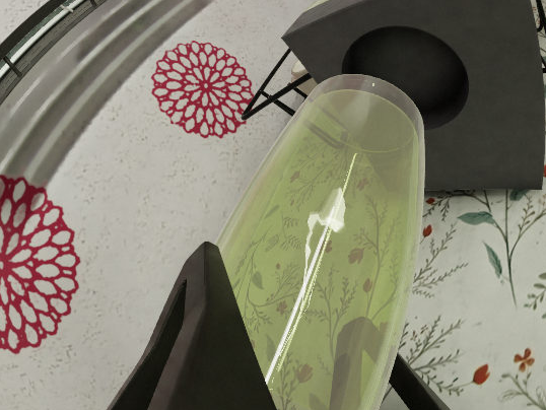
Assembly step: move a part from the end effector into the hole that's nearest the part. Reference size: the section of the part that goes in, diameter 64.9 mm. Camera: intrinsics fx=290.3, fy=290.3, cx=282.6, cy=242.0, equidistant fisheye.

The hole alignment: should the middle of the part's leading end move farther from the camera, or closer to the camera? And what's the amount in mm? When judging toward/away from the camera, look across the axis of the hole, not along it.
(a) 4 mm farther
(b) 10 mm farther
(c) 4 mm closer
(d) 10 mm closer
d
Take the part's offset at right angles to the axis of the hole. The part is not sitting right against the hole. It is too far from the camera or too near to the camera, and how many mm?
Too far from the camera, by 10 mm.
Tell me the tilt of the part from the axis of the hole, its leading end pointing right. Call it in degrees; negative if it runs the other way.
0
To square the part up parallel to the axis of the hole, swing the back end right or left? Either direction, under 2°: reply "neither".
neither
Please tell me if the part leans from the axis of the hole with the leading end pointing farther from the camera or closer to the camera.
closer
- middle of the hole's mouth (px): (404,84)
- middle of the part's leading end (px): (364,118)
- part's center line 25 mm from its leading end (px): (353,156)
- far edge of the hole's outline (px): (391,127)
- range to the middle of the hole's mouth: 16.5 cm
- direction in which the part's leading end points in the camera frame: [0.35, -0.90, 0.24]
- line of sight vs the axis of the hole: 35°
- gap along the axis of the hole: 25 mm
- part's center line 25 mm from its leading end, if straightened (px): (353,154)
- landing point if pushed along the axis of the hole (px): (373,90)
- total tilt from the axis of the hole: 4°
